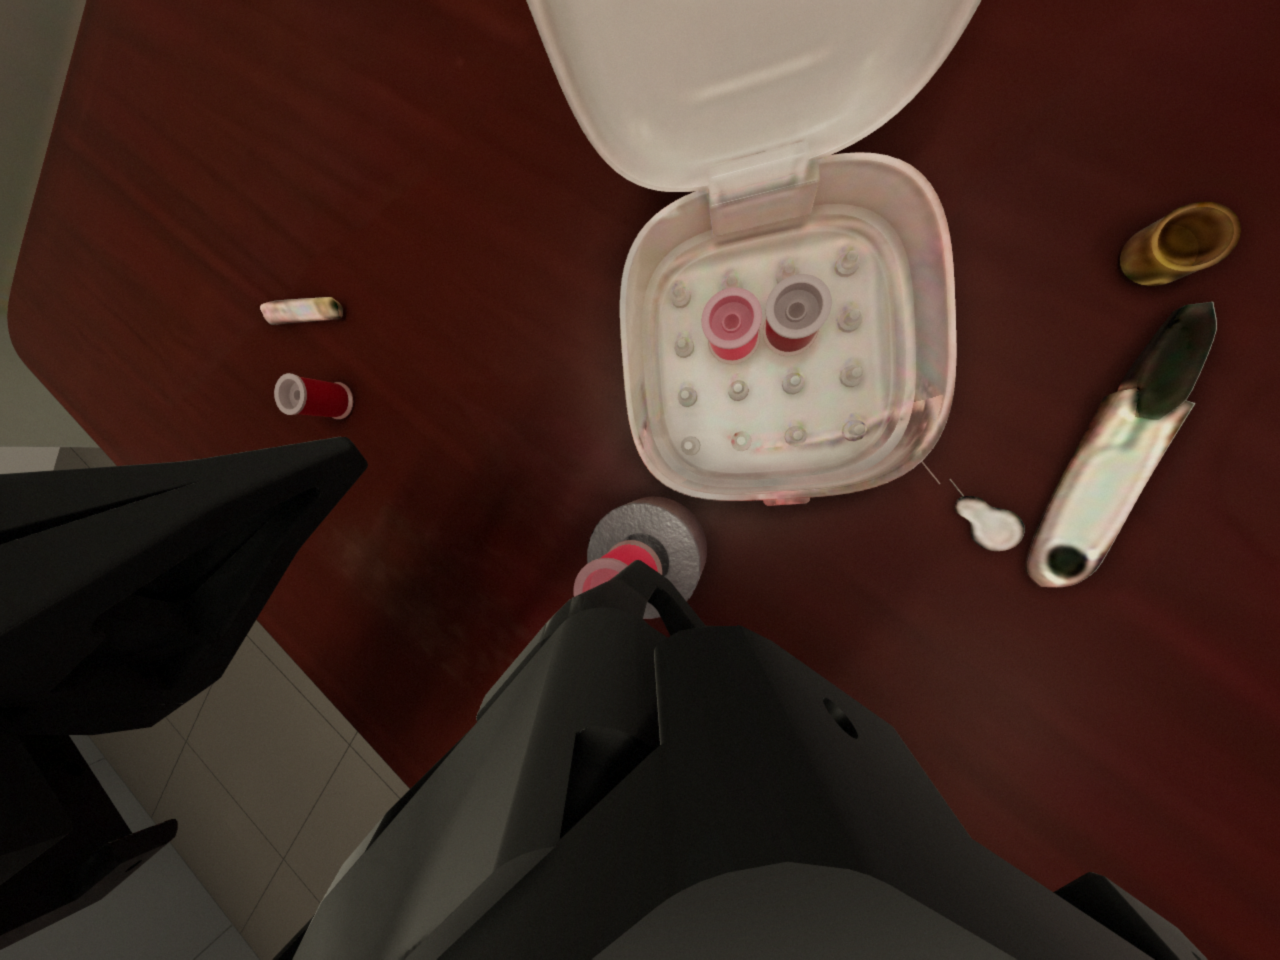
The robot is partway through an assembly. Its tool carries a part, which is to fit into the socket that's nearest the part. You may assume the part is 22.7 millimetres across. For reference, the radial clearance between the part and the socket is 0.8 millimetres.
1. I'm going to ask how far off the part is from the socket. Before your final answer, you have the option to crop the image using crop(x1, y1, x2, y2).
crop(600, 490, 720, 610)
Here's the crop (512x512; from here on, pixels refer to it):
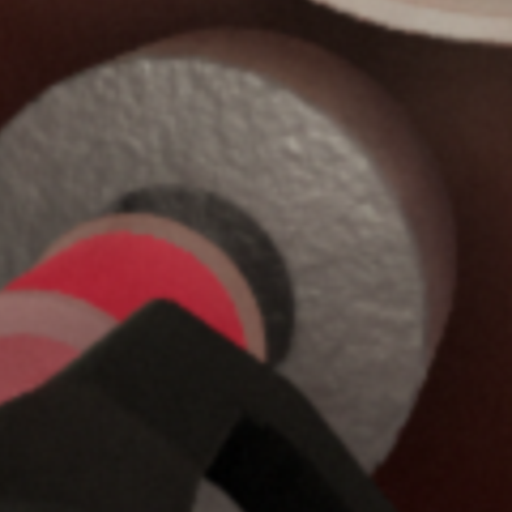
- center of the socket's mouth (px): [175, 304]
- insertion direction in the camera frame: [0.27, -0.06, 0.96]
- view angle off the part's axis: 23°
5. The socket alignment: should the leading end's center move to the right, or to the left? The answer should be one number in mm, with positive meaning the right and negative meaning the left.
-3
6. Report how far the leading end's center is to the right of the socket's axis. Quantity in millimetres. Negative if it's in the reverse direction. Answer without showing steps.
3
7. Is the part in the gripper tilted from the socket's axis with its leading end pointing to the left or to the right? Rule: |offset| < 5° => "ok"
ok
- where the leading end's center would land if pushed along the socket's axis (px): [202, 279]
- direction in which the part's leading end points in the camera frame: [0.27, -0.06, 0.96]
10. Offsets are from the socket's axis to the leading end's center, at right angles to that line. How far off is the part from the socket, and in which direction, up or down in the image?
3 mm up
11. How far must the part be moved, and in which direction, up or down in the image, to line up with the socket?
3 mm down
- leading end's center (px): [140, 339]
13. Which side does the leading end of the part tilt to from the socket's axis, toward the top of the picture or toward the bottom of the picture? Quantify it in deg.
0°
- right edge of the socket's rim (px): [295, 313]
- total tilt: 0°
